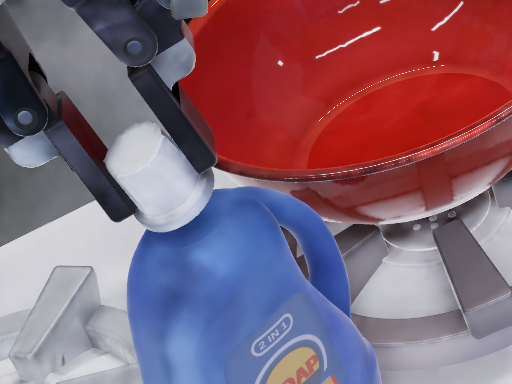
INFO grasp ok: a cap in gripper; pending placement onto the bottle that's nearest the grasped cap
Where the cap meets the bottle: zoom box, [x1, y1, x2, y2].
[100, 70, 290, 260]
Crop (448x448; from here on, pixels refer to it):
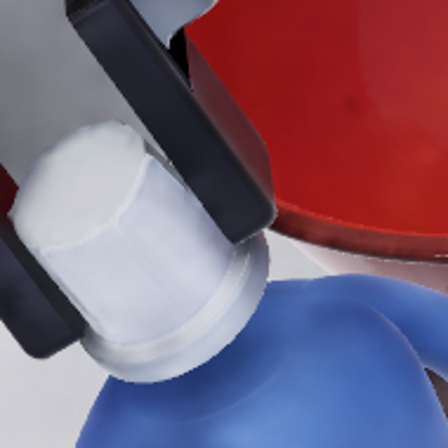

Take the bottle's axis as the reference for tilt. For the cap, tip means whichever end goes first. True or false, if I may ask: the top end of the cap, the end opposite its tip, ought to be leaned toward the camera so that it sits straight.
False

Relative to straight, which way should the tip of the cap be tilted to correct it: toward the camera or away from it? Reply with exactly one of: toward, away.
toward

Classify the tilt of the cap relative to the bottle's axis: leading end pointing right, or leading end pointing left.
right

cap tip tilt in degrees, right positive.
14

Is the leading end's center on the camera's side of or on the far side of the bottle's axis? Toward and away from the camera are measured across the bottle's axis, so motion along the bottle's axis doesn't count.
camera's side

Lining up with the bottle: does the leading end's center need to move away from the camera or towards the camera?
away
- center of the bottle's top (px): (205, 356)
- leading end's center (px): (180, 296)
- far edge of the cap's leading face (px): (149, 235)
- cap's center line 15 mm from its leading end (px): (116, 226)
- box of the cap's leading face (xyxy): [90, 209, 272, 384]
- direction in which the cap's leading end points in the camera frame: [0.49, 0.57, 0.66]
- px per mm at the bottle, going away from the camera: 4.6
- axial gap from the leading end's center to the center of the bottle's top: 0.011 m
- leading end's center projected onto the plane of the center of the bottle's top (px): (211, 365)
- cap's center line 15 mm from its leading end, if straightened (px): (138, 202)
